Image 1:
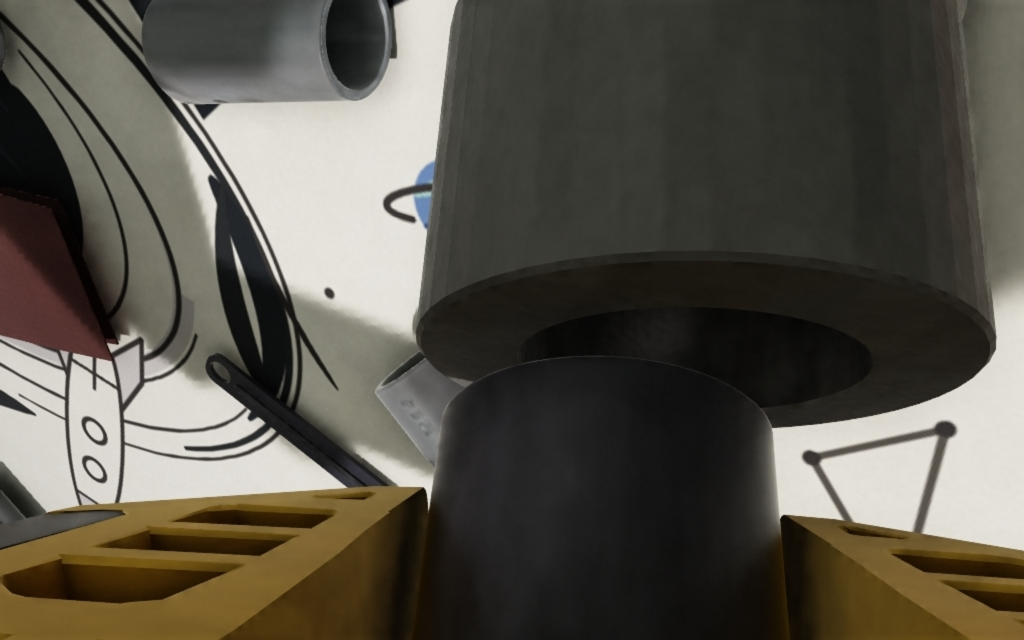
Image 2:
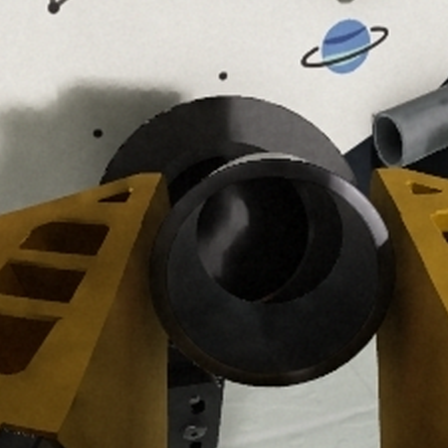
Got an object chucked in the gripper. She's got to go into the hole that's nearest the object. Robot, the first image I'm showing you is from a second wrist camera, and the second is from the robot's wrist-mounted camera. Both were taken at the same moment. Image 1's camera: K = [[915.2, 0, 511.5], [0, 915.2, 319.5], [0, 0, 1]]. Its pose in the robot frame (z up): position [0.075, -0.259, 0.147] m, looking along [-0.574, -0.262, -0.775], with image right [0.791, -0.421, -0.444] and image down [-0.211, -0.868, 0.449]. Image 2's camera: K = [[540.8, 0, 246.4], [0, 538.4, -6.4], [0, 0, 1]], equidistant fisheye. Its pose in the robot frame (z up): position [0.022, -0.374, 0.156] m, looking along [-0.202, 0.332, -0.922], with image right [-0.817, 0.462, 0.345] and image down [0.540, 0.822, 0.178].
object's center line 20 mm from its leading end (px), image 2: [271, 256]
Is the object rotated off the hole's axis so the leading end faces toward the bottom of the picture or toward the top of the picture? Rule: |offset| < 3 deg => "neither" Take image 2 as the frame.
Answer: up
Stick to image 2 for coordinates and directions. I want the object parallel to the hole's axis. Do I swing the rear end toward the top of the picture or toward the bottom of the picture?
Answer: up
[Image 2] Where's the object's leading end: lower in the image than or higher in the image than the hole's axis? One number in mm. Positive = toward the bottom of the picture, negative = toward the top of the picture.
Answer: 3.1
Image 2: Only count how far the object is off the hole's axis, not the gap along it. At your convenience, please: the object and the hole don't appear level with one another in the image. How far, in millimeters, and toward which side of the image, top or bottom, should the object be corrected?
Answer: Toward the top, 3.1 mm
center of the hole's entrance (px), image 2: [226, 224]
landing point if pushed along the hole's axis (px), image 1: [607, 354]
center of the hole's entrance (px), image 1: [688, 367]
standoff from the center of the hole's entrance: 9.1 mm
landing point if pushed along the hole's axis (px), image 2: [268, 238]
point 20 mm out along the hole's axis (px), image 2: [219, 216]
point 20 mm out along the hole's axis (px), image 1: [687, 552]
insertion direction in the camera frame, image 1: [0.07, -0.94, 0.33]
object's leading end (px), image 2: [269, 236]
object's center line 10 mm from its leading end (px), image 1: [600, 529]
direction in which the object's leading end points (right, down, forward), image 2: [0.02, 0.27, 0.96]
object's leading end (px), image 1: [603, 437]
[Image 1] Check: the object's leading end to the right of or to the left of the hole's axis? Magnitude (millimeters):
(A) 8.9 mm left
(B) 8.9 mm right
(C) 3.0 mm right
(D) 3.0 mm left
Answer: A
